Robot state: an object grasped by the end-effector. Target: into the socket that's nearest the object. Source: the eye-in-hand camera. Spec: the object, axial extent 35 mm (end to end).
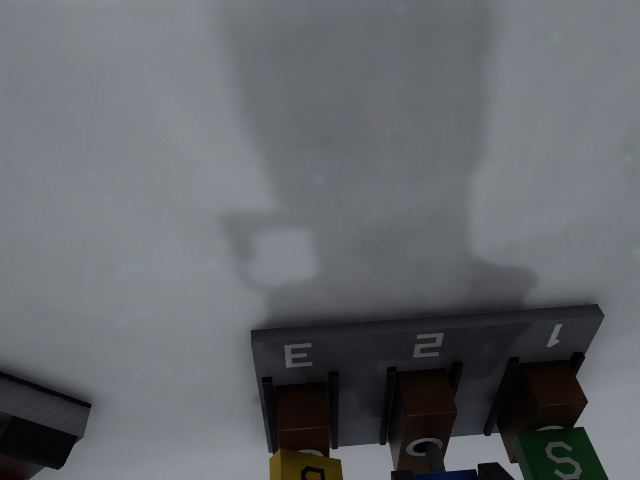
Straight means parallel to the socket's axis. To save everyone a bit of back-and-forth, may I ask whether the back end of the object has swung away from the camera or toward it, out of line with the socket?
Away

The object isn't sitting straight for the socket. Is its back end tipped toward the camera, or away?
Away

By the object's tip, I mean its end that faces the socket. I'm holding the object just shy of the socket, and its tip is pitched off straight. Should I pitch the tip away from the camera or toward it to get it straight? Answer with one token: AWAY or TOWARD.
AWAY

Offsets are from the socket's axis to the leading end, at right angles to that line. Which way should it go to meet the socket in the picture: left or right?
Left

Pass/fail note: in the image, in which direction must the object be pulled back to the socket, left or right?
Left

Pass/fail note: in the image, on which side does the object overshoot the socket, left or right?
Right

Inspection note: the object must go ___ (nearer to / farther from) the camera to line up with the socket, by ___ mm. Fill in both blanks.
Farther from, 2 mm

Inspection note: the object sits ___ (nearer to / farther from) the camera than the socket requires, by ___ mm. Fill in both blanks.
Nearer to, 2 mm

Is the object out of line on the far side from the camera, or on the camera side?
On the camera side, 2 mm.
